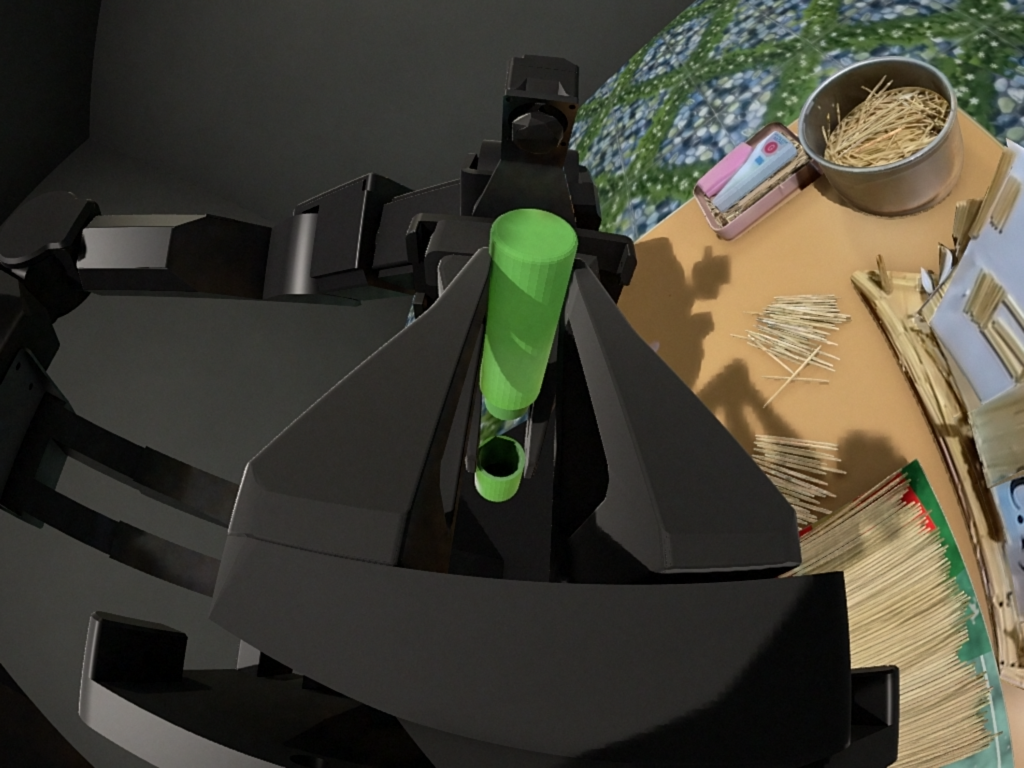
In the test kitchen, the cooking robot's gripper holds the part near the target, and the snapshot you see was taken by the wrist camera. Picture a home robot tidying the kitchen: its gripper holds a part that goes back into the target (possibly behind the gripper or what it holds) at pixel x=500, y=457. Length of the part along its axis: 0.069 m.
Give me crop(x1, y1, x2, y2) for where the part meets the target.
crop(320, 270, 610, 560)
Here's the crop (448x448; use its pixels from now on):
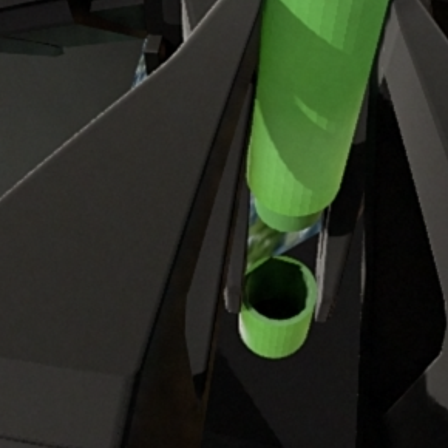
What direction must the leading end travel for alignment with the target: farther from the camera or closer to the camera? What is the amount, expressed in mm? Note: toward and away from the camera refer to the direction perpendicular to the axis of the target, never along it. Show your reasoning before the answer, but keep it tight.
Leading end at [289, 202], target at [278, 290]
Gap along the axis ≈ 29.3 mm
Pushed straight in, it lands at [280, 264]
Its miss has a component of 25.9 px farther from the camera
Scale that way ≈ 3.63 px/mm
Offset = 25.9 / 3.63 = 7.1 mm
So: Closer, 7.1 mm
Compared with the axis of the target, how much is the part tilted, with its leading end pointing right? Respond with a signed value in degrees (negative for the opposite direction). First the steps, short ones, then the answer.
Leading end at [289, 202]
50 mm back along its center line: [316, 34]
If it were straight, that would be at [313, 34]
The difference has a component of 3.3 px right
At about 6.39 px/mm, that's 3.3 / 6.39 = 0.5 mm
Its back end leans asin(0.5 / 50) = 1° that way, so its leading end points left
So: -1
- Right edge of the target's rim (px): [311, 294]
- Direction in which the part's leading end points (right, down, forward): [-0.10, 0.56, 0.82]
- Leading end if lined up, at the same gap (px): [287, 231]
